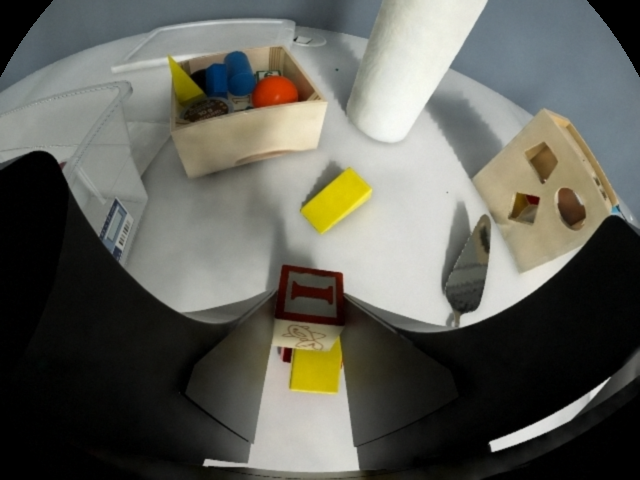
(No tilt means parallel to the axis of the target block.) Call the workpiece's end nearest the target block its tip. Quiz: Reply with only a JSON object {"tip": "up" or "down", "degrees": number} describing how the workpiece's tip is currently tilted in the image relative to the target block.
{"tip": "down", "degrees": 23}
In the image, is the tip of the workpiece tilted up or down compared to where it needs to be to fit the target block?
down
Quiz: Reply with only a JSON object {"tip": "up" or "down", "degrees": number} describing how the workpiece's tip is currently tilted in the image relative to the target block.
{"tip": "down", "degrees": 23}
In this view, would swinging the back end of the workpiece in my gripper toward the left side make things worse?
No
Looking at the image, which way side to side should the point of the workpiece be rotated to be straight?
Right
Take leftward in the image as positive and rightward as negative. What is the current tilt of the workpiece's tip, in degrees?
2°
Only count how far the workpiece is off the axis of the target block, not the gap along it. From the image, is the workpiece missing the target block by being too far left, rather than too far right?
Yes
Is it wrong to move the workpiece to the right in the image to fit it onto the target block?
No
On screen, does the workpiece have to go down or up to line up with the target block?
Down
